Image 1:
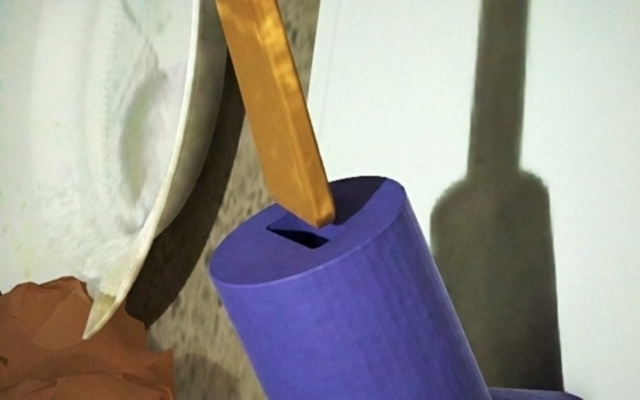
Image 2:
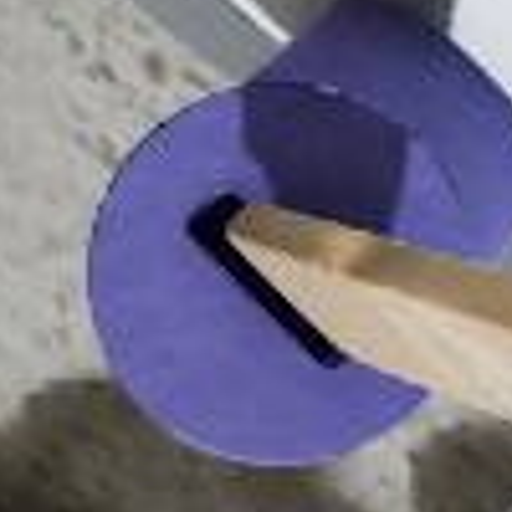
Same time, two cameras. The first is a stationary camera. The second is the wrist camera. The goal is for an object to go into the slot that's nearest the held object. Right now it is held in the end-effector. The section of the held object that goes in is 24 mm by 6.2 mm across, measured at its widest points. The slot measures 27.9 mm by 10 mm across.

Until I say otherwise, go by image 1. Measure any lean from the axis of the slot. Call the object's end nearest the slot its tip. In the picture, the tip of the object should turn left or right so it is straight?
right
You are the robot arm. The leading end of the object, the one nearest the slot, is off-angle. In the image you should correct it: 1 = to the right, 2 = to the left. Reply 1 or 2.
1
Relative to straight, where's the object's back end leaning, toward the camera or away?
It's leaning toward the camera.
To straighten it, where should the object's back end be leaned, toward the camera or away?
It should be leaned away from the camera.
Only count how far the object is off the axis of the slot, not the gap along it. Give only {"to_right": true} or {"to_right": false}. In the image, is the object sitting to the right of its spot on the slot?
{"to_right": true}
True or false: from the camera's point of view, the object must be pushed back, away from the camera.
True
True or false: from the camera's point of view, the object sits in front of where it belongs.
True
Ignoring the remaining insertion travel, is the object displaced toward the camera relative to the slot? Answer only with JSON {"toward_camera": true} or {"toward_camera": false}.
{"toward_camera": true}
